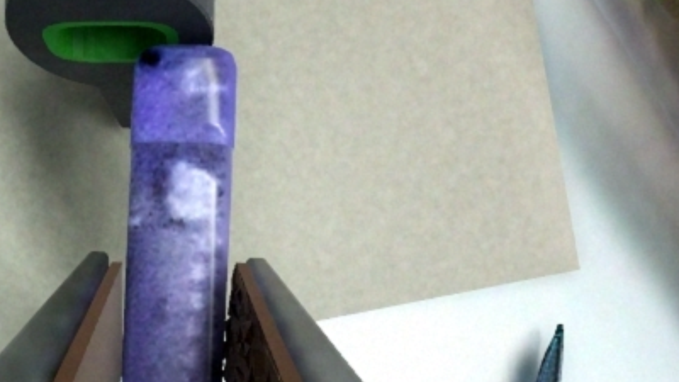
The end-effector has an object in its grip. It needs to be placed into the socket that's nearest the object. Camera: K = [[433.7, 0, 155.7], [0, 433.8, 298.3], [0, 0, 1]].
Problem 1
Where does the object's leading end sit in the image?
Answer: [185, 56]

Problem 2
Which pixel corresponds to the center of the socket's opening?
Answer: [111, 43]

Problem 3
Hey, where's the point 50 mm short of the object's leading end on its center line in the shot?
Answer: [175, 301]

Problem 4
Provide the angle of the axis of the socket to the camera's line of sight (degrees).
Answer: 62°

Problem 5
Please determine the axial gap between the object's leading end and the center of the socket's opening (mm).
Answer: 1.0 mm

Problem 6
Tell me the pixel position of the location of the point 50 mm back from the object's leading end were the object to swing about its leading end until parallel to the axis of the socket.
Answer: [179, 301]

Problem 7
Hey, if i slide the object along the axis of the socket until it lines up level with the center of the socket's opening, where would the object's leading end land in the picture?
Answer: [186, 51]

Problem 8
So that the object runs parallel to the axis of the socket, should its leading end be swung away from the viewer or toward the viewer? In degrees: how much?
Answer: 0°

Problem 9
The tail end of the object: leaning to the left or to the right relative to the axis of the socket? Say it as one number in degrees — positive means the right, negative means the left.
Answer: -1
